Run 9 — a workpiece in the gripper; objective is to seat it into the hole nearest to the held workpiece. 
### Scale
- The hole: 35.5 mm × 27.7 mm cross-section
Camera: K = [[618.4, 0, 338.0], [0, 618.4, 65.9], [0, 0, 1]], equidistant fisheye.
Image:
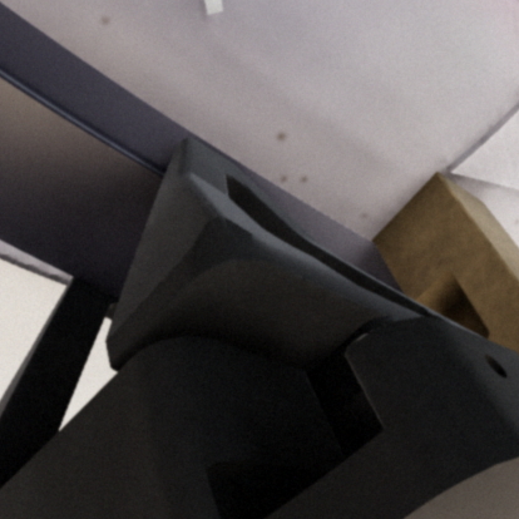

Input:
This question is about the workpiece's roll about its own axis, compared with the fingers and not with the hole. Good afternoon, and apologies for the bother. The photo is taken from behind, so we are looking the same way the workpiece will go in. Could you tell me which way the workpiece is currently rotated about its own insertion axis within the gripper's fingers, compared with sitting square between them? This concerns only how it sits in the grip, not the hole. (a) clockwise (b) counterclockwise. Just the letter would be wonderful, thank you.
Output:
a
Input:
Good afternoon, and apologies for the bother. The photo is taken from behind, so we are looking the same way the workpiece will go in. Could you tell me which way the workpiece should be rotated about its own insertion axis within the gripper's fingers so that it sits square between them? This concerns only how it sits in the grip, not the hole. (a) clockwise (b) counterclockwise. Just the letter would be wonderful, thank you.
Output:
b
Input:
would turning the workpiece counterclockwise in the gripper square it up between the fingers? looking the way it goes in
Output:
yes
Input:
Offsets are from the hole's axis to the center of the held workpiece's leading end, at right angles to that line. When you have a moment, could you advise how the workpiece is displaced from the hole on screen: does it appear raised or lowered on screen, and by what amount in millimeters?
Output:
Raised, 0.7 mm
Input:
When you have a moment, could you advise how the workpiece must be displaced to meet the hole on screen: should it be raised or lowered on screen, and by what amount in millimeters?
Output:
Lowered, 0.7 mm
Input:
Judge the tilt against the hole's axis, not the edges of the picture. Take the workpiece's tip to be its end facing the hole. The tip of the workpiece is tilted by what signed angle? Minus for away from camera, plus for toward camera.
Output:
-5.0°
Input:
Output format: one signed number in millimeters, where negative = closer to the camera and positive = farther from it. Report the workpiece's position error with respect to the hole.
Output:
19.4
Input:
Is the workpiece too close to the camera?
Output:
No.
